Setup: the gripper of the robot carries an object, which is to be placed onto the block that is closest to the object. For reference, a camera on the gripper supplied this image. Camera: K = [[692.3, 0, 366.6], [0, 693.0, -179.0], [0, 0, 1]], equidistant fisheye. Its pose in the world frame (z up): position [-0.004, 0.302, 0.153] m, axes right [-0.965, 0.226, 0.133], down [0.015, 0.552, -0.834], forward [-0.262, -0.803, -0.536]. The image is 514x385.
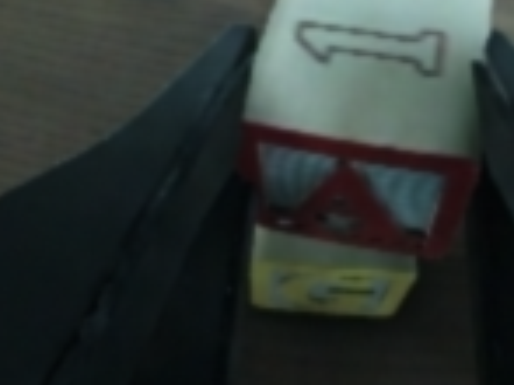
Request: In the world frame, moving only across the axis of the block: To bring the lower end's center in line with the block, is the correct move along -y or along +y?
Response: -y
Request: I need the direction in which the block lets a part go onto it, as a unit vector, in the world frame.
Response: [0.00, 0.00, -1.00]
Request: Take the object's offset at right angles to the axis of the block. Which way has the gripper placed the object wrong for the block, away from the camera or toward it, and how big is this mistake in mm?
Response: Toward the camera, 5 mm.
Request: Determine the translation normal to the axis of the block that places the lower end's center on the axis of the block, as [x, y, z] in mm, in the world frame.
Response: [0.3, -5.5, 0.0]
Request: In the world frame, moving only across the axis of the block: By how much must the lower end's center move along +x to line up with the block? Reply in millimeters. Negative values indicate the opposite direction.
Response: 0
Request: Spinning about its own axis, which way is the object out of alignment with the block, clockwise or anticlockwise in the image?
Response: It's out clockwise.
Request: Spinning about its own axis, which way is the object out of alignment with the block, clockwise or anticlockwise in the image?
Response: It's out clockwise.
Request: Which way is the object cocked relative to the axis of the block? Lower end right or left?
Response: Right
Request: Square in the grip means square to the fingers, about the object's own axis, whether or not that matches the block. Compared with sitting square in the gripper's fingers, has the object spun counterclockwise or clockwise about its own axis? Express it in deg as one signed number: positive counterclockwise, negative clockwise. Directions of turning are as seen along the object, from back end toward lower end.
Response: -9
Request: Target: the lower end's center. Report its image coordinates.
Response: (362, 162)
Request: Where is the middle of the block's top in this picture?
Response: (338, 196)
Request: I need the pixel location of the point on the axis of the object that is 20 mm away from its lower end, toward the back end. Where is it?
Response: (370, 90)
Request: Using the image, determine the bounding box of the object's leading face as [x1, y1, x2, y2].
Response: [248, 75, 460, 260]
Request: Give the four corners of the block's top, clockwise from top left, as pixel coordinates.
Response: (269, 122), (412, 135), (416, 273), (253, 261)
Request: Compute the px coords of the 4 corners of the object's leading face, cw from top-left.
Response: (295, 75), (460, 102), (442, 260), (248, 225)
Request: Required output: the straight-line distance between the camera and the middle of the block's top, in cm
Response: 13.7 cm
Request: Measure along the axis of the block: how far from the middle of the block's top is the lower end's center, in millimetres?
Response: 24 mm
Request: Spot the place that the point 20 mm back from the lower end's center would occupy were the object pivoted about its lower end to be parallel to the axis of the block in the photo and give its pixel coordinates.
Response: (381, 94)
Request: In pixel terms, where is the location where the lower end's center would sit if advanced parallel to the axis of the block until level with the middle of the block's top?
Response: (345, 221)
